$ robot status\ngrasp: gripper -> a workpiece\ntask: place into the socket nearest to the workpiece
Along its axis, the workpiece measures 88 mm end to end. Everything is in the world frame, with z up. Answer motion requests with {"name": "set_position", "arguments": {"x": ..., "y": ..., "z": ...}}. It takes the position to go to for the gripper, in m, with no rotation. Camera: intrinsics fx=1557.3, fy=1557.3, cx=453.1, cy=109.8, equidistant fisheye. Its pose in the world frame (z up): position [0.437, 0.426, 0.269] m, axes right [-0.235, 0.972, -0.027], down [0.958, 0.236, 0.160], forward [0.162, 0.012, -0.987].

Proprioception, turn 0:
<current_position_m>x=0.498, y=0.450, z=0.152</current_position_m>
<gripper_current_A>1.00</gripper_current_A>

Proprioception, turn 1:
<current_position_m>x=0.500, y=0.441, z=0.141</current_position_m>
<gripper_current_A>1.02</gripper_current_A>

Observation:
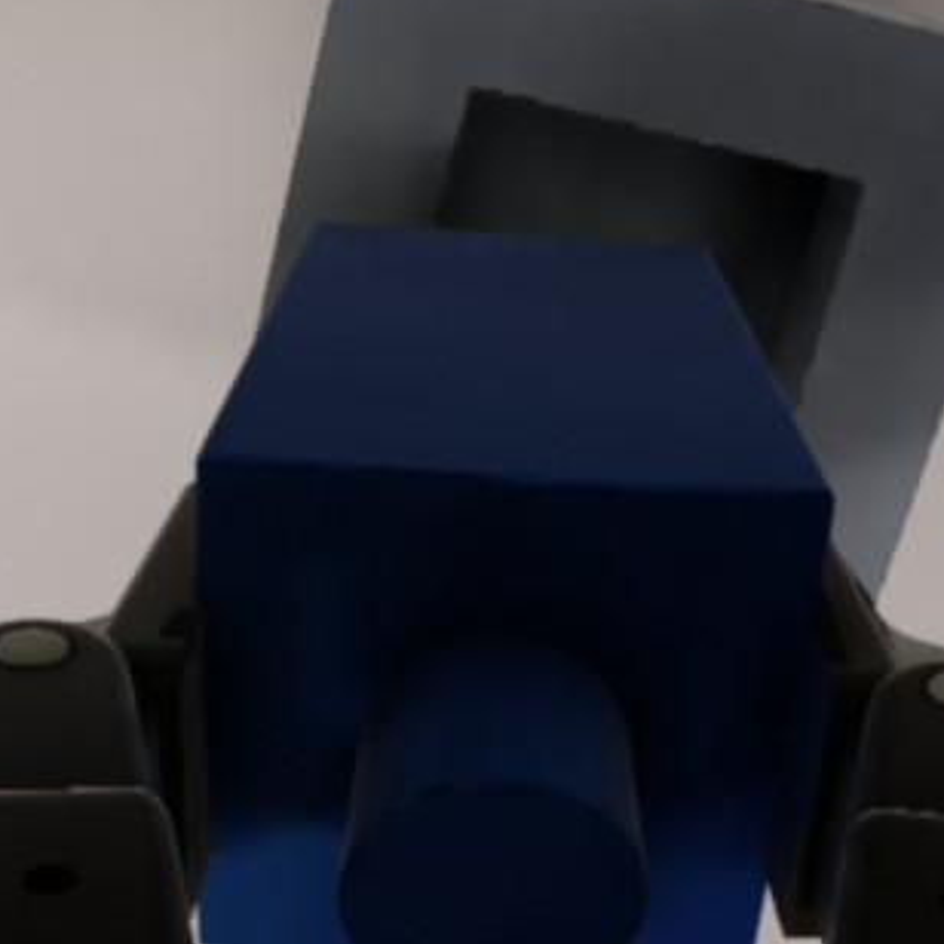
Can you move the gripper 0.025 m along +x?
{"name": "set_position", "arguments": {"x": 0.525, "y": 0.441, "z": 0.141}}
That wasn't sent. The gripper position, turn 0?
x=0.498, y=0.450, z=0.152
